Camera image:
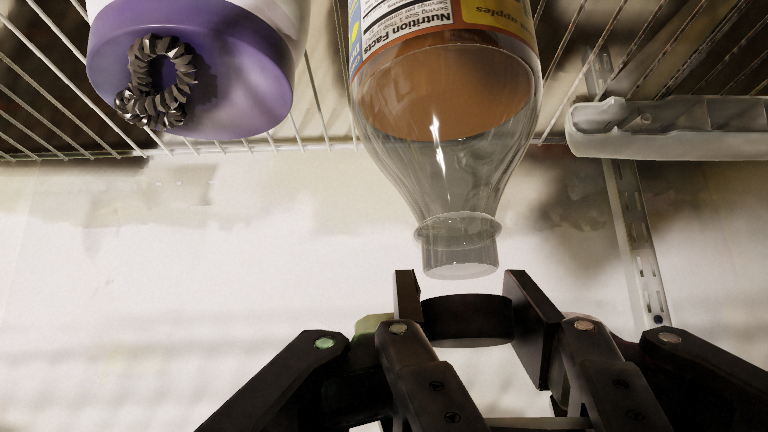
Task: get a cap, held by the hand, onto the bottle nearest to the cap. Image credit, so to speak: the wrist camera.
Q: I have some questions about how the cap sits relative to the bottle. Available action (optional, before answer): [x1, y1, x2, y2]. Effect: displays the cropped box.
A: [410, 220, 550, 360]
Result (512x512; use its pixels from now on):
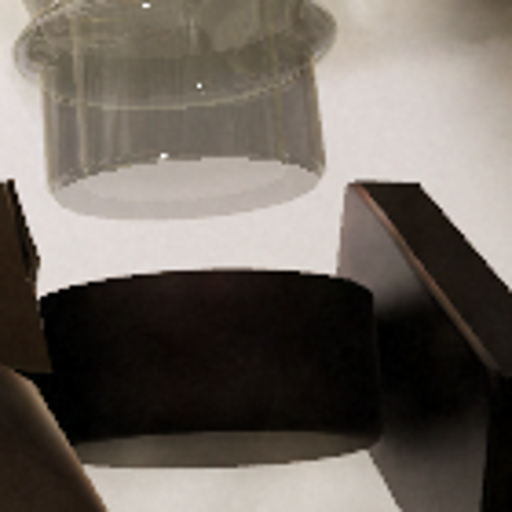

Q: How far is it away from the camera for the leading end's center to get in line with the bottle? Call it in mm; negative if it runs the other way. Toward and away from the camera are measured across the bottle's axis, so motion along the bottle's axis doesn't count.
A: -3

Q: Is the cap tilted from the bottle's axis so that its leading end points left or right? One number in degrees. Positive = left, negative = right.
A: 0

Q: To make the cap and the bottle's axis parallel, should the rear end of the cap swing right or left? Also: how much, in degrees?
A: 0°

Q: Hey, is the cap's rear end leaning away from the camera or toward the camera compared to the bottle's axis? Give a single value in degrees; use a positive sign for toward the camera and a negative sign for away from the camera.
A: +1
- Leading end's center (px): [197, 303]
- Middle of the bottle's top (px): [184, 193]
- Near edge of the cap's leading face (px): [194, 267]
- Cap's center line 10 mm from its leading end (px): [206, 419]
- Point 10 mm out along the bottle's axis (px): [193, 306]
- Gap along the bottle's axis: 9 mm
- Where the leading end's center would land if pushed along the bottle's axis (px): [189, 201]
